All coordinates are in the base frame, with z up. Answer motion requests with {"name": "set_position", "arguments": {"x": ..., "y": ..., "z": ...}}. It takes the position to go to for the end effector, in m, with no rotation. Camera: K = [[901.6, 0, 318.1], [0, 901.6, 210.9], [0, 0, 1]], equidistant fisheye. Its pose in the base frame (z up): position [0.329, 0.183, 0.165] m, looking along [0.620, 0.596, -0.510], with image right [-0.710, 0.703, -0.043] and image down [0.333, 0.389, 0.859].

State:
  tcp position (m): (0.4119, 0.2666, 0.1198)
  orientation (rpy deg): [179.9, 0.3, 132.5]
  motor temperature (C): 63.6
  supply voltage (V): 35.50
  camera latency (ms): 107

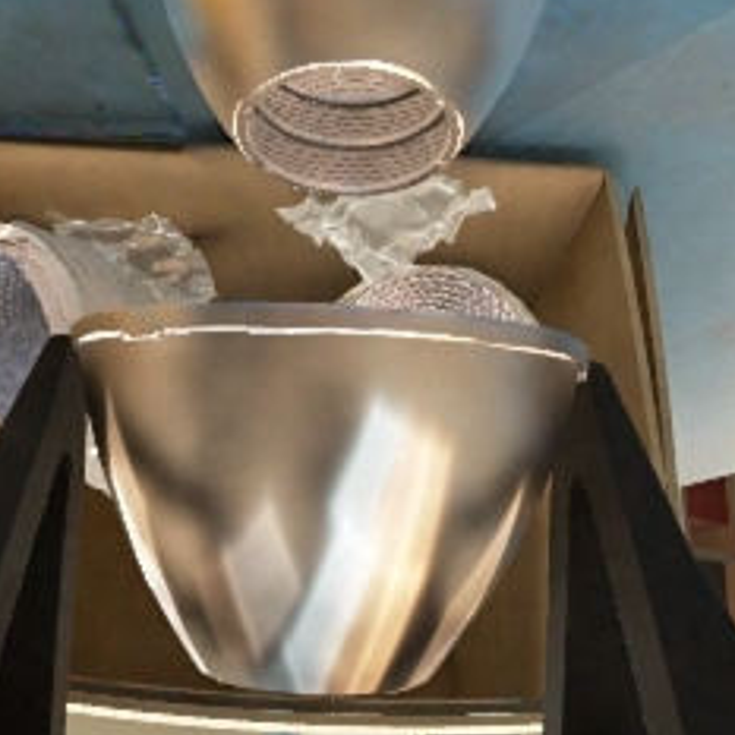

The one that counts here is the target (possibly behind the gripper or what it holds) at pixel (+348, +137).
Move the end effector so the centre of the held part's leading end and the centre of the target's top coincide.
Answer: {"name": "set_position", "arguments": {"x": 0.4003, "y": 0.2571, "z": 0.0941}}

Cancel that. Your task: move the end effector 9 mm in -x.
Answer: {"name": "set_position", "arguments": {"x": 0.4029, "y": 0.2666, "z": 0.1198}}
